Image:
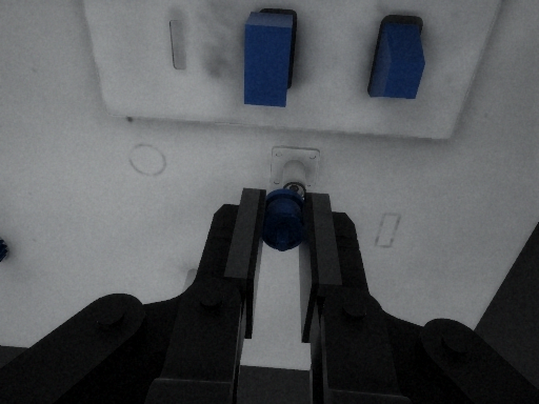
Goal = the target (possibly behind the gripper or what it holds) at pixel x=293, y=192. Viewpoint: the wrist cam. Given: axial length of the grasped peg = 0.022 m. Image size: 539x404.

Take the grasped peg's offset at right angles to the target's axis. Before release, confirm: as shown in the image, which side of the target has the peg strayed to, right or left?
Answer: Left

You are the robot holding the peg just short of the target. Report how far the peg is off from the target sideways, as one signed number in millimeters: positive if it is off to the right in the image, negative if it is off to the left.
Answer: -3.4 mm

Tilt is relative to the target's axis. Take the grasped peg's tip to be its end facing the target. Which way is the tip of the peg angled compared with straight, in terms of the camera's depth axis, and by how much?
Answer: Away from the camera, 8°

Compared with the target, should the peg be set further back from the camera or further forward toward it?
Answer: Further back
